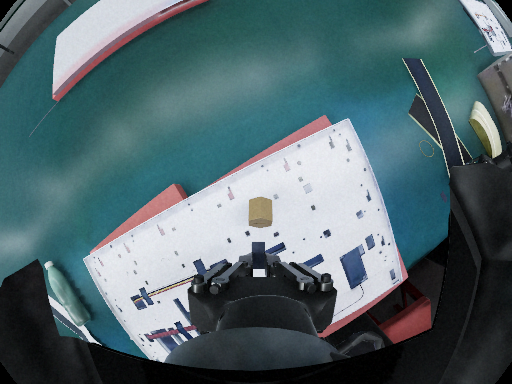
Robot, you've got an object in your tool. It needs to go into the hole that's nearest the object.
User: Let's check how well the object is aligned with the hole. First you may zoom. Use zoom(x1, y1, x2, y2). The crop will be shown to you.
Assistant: zoom(210, 190, 310, 290)
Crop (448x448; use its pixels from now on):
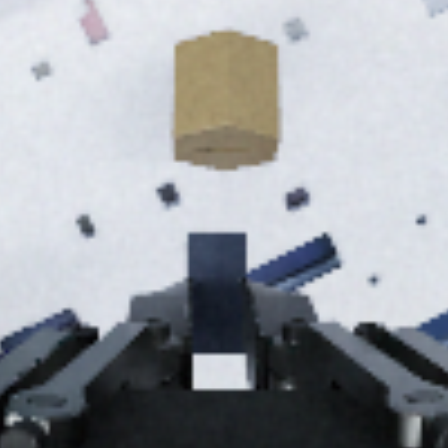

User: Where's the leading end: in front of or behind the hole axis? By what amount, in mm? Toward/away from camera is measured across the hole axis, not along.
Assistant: Unclear from this view: somewhere between 13 mm in front and 1 mm behind. I'd look again from closer, or from another side.

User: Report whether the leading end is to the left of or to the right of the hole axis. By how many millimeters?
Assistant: Left, 2 mm

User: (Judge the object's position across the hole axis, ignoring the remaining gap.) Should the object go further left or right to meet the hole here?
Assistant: right

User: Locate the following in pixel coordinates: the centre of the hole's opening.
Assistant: [225, 149]

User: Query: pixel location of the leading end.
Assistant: [216, 231]

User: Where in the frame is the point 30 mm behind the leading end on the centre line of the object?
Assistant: [216, 348]

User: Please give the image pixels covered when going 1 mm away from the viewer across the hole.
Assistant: 1.4

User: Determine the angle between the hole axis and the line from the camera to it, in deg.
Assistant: 67°

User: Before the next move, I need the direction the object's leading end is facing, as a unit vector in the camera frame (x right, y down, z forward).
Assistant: [0.01, -0.89, 0.45]

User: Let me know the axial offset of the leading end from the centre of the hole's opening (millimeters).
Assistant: 25 mm

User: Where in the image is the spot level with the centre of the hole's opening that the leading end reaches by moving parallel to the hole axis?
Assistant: [217, 141]
